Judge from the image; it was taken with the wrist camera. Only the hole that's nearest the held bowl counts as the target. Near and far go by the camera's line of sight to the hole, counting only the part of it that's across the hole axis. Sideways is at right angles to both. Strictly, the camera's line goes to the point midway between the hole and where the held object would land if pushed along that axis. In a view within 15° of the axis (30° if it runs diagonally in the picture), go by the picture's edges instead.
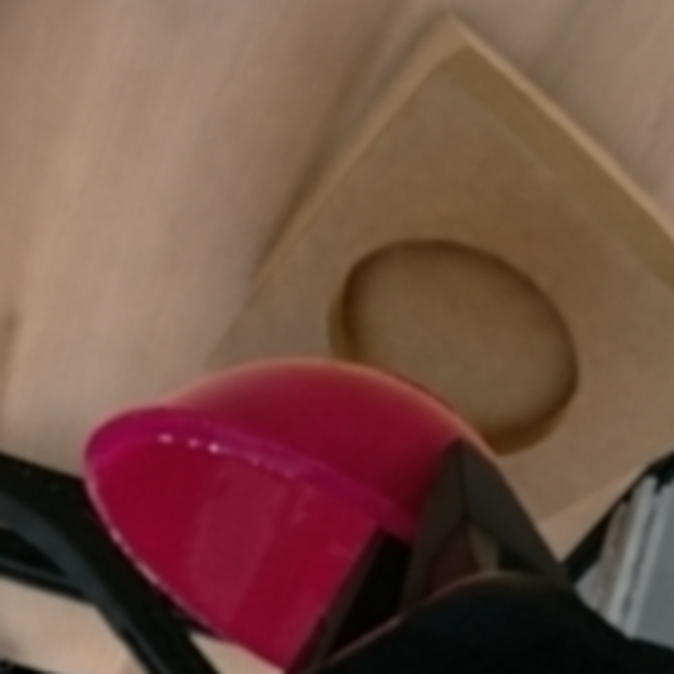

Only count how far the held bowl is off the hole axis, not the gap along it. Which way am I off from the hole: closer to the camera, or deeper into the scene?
Deeper into the scene.

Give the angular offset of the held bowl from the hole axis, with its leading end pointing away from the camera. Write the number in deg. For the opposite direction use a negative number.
-8

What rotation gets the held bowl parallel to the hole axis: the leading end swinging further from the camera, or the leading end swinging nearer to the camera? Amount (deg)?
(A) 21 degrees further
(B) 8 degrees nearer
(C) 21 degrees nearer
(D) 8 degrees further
D

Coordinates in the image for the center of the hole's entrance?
(447, 357)

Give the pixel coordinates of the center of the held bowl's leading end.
(394, 440)

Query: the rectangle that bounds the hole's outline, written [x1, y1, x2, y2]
[327, 238, 578, 458]

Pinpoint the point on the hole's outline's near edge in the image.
(504, 260)

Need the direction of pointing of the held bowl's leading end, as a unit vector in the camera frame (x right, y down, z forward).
[0.41, -0.75, 0.52]

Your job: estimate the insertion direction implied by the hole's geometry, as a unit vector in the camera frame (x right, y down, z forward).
[0.35, -0.68, 0.64]

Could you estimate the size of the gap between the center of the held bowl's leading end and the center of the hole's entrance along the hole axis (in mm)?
27.1

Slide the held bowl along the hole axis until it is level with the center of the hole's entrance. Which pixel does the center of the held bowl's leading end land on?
(429, 378)
